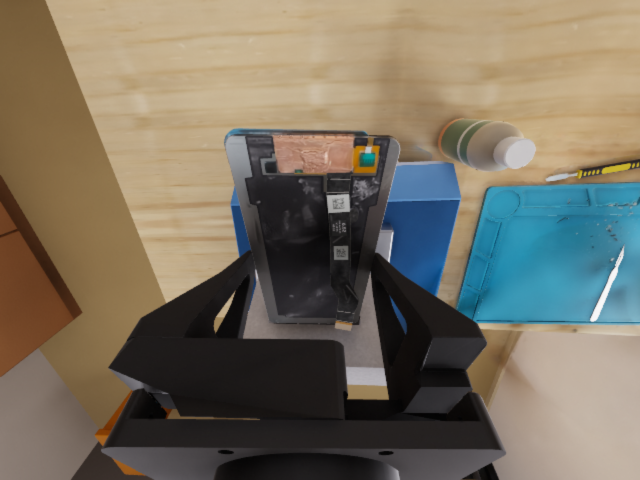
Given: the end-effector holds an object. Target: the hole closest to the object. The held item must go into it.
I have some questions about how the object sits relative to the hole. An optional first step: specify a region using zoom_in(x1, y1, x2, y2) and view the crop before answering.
zoom_in(40, 70, 370, 400)
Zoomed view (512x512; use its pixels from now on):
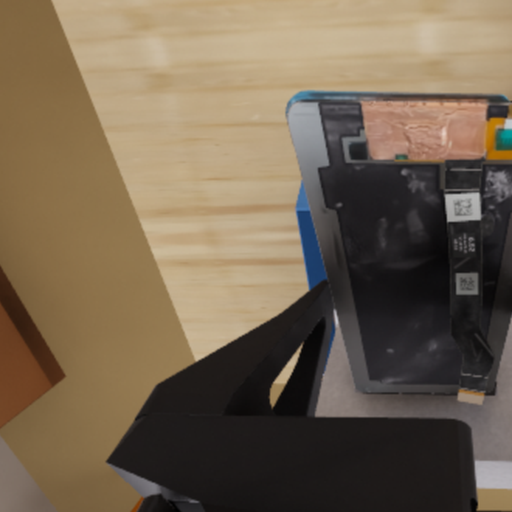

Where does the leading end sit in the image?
(424, 391)

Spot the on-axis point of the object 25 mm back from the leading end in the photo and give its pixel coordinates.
(424, 366)

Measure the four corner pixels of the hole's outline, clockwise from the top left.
(356, 379), (496, 381), (497, 396), (353, 393)

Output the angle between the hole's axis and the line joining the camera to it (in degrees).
29

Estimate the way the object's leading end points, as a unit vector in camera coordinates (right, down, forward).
[-0.02, 0.71, 0.70]

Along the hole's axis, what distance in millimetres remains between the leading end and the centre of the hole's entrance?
4.7 mm

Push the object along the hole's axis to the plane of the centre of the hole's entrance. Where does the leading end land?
(424, 395)

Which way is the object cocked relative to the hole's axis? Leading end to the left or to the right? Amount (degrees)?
4° left

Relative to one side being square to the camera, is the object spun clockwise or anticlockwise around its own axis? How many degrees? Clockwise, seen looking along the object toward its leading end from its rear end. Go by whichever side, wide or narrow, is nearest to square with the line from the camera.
1° clockwise

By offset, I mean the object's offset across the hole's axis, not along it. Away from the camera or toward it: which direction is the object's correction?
Away from the camera.

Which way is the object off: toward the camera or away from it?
Toward the camera, 4.6 mm.

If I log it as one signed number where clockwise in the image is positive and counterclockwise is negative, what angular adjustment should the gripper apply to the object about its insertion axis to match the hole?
2°

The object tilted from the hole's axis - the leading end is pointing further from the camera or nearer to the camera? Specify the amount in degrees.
1° further

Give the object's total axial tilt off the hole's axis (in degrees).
4
